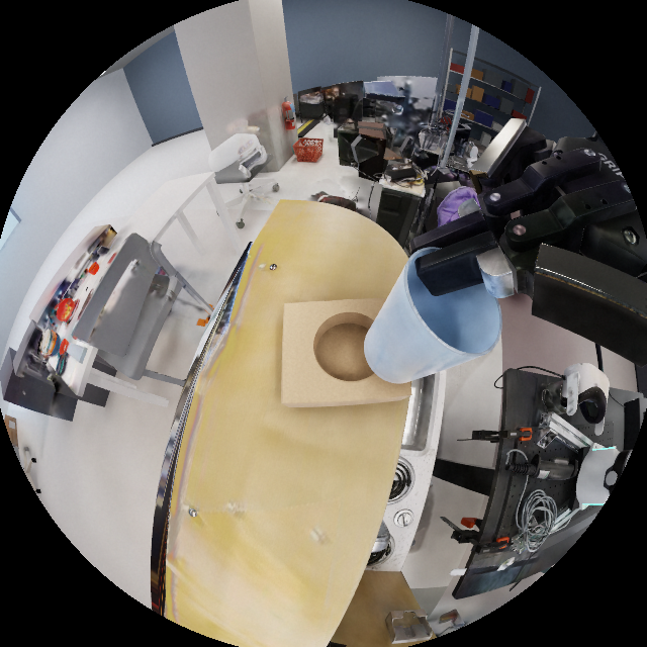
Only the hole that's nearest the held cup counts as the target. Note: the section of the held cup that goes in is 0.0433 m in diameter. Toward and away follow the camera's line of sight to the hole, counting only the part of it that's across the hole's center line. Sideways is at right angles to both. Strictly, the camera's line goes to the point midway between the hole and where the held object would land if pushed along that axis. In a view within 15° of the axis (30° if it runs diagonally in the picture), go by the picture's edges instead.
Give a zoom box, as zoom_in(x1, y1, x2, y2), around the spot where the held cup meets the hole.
zoom_in(240, 190, 510, 460)
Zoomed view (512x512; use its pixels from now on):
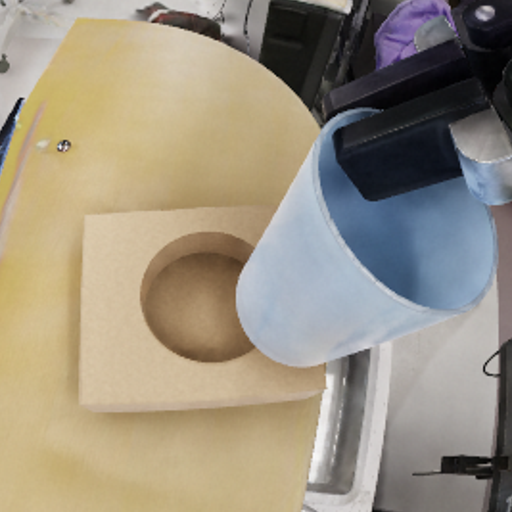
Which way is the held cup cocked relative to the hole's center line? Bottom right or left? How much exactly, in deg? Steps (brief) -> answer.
Bottom at [295, 304]
50 mm back along its center line: [380, 233]
If it were straight, that would be at [347, 228]
The difference has a component of 33.8 px right
At about 4.28 px/mm, that's 33.8 / 4.28 = 7.9 mm
Its tail end leans asin(7.9 / 50) = 9° that way, so its bottom points left
So: Left, 9°
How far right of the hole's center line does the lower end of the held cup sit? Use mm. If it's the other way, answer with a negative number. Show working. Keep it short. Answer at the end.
Bottom at [295, 304], hole at [210, 293]
Gap along the axis ≈ 4.0 mm
Pushed straight in, it lands at [293, 308]
Its miss has a component of 81.9 px right
Scale that way ≈ 3.01 px/mm
Offset = 81.9 / 3.01 = 27.2 mm
So: 27.2
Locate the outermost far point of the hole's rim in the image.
[237, 237]
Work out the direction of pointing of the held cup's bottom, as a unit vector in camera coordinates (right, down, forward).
[-0.12, 0.42, 0.90]
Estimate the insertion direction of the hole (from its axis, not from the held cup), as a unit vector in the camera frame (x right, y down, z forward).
[0.05, 0.44, 0.90]
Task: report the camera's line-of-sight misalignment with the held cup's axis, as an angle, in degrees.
31°
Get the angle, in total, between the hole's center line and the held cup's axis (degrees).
10°
